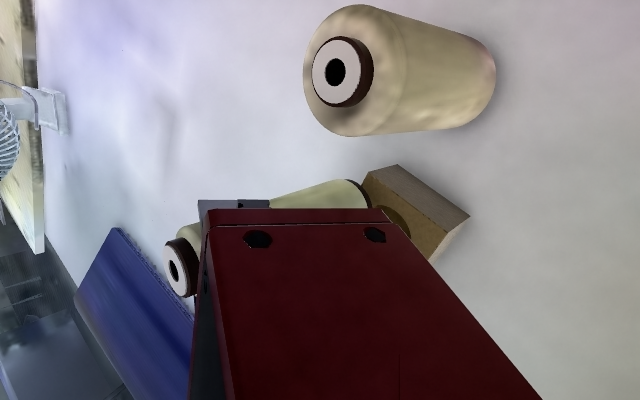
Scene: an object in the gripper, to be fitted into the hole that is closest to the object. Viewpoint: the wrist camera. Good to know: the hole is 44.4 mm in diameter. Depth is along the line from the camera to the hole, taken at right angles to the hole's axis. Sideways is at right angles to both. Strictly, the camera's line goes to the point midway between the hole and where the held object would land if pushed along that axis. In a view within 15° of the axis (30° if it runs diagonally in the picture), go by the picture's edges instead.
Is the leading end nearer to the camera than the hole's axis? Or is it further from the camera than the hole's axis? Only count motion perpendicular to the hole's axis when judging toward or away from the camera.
Further

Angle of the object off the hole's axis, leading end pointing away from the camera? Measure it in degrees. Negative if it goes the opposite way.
-7

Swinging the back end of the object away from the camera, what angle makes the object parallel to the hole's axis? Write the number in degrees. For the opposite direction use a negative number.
-7

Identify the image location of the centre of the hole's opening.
[381, 236]

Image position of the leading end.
[349, 207]

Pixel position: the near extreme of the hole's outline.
[407, 225]

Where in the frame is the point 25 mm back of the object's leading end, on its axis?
[323, 217]

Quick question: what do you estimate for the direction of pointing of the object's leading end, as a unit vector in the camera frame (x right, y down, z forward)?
[0.72, -0.22, 0.66]

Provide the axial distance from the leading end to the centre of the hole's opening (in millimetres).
14.8 mm

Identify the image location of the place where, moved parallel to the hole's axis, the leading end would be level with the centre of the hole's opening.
[361, 203]
